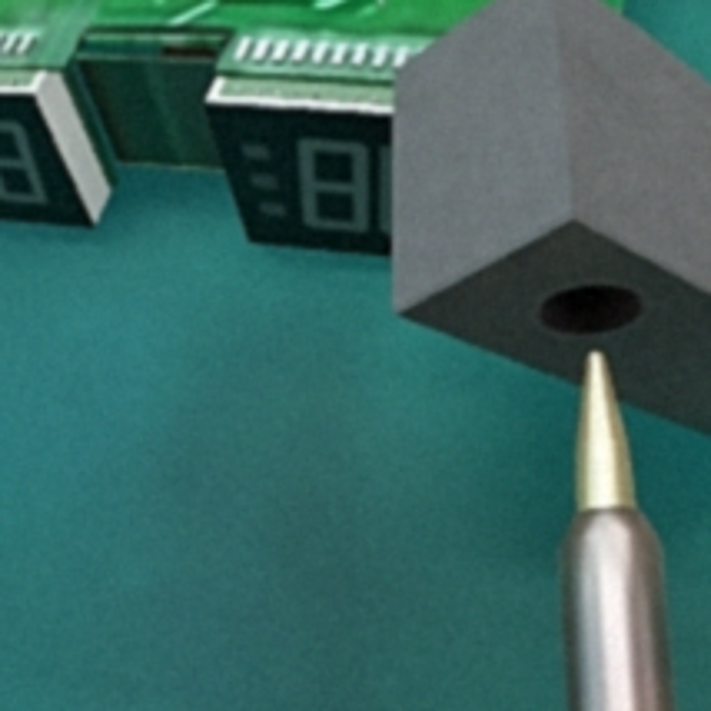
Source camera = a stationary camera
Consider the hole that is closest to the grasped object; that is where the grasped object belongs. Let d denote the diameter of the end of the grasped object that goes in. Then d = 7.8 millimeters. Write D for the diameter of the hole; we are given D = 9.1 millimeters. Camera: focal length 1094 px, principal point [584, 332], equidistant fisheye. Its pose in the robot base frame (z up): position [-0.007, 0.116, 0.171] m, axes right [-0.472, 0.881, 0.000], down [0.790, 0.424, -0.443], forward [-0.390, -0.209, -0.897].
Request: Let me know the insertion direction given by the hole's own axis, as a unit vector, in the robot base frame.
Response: [-0.84, -0.54, 0.00]

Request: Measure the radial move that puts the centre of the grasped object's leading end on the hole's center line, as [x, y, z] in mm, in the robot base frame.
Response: [-0.1, 0.2, -4.9]

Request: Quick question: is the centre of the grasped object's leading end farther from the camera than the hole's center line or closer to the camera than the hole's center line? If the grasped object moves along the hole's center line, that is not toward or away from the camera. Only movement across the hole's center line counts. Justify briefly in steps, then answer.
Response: Leading end at [594, 351], hole at [590, 310]
Gap along the axis ≈ 6.2 mm
Pushed straight in, it lands at [588, 283]
Its miss has a component of 27.3 px closer to the camera
Scale that way ≈ 5.54 px/mm
Offset = 27.3 / 5.54 = 4.9 mm
Final answer: closer

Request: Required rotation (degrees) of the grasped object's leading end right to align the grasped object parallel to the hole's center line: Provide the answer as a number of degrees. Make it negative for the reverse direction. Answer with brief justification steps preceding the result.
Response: Leading end at [594, 351]
20 mm back along its center line: [613, 596]
If it were straight, that would be at [618, 596]
The difference has a component of 5.5 px left
At about 13.63 px/mm, that's 5.5 / 13.63 = 0.4 mm
Its tail end leans asin(0.4 / 20) = 1° that way, so its leading end points right
Final answer: -1

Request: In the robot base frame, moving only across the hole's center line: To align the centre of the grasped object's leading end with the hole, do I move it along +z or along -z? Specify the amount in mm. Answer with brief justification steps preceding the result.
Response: Move right ≈ 0.0 mm, along [-0.54, 0.84, 0.05]
Move farther from the camera ≈ 4.9 mm, along [-0.03, 0.04, -1.00]
z: 0.0 × 0.05 + 4.9 × -1.0 = -4.9 mm
Final answer: -z, 4.9 mm

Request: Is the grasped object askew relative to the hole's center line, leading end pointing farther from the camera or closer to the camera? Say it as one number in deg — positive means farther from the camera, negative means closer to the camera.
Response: 1

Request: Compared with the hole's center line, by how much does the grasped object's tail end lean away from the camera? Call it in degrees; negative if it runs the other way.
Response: -1

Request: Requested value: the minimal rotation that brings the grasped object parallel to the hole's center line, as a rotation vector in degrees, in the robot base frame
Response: [0, 0, 1]
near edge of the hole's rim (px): [588, 285]
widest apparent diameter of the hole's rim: 106 px
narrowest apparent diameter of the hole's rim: 48 px
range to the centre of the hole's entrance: 9.5 cm
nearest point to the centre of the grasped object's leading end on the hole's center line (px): [597, 376]
